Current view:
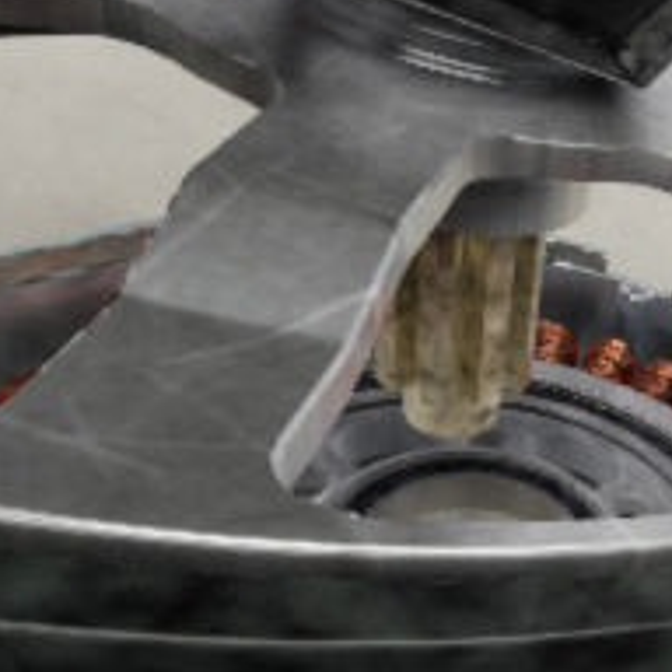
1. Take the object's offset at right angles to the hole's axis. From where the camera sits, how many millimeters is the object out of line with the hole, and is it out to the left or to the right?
2.5 mm, to the left
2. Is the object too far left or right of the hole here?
left
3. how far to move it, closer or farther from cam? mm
closer, 3.9 mm
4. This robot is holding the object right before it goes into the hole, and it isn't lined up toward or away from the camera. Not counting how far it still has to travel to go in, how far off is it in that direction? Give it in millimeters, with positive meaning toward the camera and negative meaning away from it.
-3.9 mm
